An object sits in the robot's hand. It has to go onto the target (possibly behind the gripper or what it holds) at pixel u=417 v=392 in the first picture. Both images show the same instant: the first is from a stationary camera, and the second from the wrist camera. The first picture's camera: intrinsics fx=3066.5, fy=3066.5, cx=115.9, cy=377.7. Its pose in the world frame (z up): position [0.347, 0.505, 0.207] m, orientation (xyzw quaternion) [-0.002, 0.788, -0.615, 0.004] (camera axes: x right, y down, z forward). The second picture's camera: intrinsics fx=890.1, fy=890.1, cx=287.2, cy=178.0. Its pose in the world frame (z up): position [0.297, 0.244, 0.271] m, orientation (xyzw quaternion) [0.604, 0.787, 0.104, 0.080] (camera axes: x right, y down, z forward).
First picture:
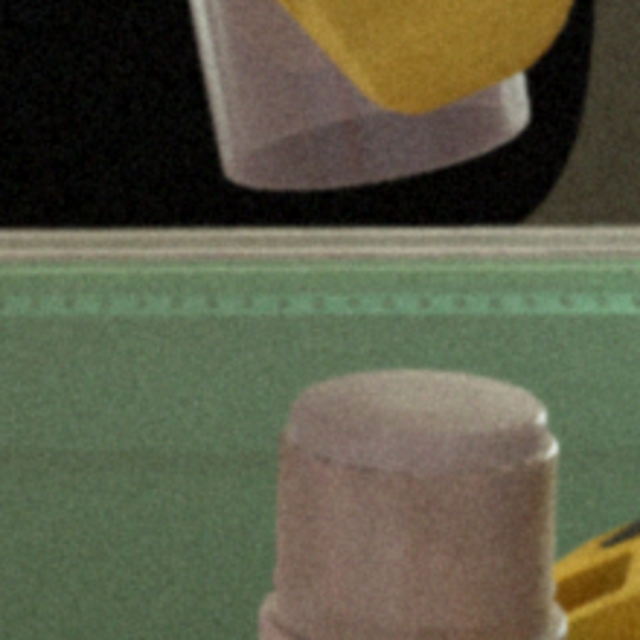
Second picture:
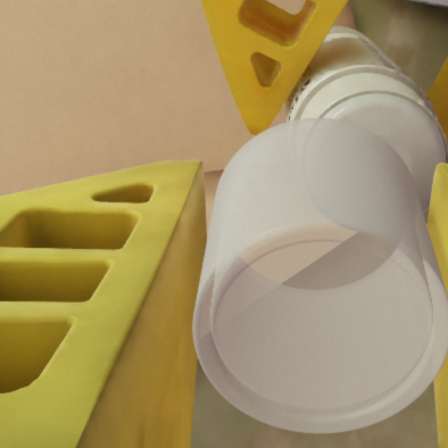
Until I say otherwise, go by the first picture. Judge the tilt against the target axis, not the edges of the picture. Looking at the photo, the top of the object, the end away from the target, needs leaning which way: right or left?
right
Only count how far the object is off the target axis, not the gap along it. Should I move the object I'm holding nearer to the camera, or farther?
I should move it nearer.
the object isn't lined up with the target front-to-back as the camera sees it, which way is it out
back, away from the camera
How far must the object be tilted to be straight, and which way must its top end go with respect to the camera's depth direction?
4 degrees, top end away from the camera
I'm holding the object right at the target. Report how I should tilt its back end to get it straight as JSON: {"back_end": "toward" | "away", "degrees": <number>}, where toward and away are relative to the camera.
{"back_end": "away", "degrees": 4}
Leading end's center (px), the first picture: (376, 145)
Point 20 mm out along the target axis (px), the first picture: (422, 147)
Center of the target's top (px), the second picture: (376, 168)
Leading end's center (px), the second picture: (315, 210)
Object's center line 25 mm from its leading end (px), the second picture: (322, 328)
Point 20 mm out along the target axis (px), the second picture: (391, 209)
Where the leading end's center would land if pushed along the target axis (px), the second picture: (311, 172)
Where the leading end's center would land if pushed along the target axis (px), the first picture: (372, 366)
